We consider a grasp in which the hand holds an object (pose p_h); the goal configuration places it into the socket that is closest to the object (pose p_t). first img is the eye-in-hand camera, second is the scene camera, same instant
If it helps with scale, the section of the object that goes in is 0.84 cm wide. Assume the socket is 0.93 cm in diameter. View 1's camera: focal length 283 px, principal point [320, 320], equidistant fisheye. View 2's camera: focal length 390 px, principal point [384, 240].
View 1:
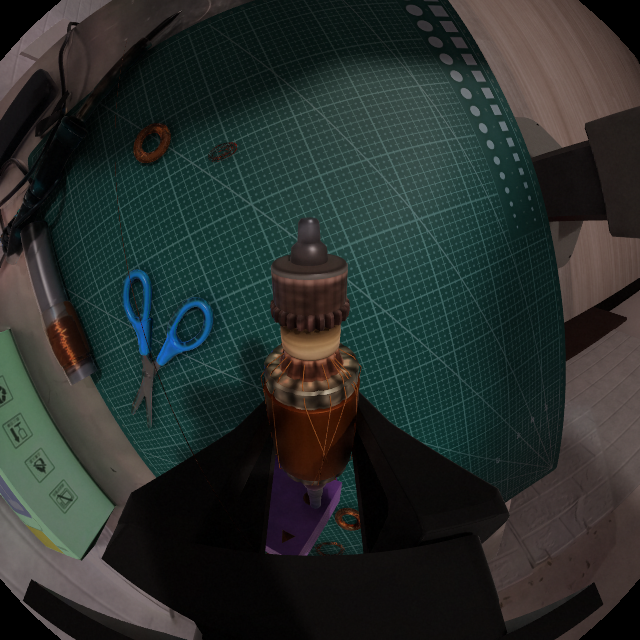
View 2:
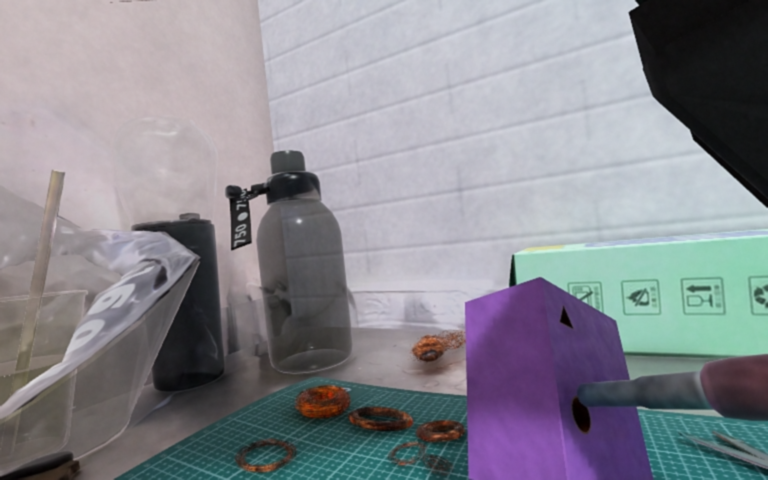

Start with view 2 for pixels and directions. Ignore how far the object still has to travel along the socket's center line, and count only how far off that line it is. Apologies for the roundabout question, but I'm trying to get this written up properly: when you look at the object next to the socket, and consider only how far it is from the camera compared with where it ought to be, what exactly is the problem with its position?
It's too close to the camera
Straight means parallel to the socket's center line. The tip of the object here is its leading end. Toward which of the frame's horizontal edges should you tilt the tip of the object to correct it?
Toward the bottom edge
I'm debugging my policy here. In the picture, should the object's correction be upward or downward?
Downward
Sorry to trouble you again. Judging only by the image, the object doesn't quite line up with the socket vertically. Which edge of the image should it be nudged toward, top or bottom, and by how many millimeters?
Bottom, 5 mm
